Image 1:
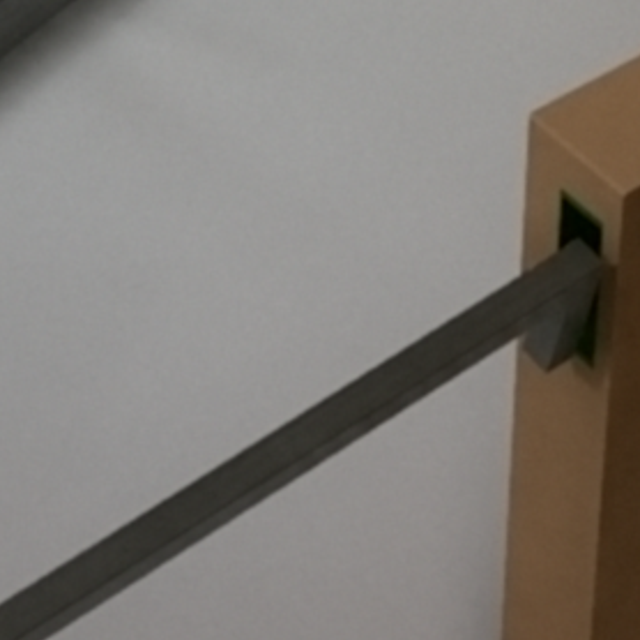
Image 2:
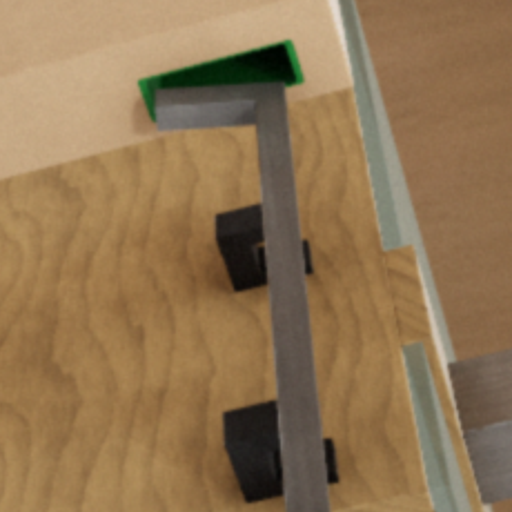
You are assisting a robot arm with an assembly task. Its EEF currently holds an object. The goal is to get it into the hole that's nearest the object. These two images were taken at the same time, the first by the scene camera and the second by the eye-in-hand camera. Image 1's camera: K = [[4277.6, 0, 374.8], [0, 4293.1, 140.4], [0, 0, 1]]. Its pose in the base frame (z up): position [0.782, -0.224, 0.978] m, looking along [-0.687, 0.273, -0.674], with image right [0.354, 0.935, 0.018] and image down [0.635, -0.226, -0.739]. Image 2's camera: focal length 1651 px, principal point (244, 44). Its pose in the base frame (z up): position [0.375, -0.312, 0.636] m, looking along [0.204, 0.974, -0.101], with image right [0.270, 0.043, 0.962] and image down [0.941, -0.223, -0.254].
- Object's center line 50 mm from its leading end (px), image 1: (272, 492)
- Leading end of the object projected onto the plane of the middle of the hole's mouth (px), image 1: (586, 292)
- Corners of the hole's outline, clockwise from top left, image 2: (144, 80), (284, 42), (297, 82), (158, 119)
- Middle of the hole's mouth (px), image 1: (577, 279)
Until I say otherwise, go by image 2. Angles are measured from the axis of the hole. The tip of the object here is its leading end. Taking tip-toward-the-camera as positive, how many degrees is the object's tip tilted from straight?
3 degrees
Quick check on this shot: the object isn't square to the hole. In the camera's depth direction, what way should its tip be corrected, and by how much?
Away from the camera, 3°
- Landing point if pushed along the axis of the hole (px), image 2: (220, 92)
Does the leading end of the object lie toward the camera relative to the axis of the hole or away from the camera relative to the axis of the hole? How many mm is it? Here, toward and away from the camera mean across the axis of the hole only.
Away, 2.0 mm
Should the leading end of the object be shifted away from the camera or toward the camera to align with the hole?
Toward
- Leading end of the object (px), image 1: (577, 297)
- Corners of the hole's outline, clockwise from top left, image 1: (562, 195), (601, 229), (592, 362), (553, 328)
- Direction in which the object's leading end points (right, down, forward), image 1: [0.75, -0.45, 0.49]
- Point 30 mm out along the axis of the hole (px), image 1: (389, 383)
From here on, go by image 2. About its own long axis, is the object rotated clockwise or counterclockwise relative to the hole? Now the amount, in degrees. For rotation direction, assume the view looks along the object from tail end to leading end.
Clockwise, 13°
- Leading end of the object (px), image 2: (220, 97)
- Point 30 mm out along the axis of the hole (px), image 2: (226, 188)
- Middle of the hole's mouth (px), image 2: (221, 81)
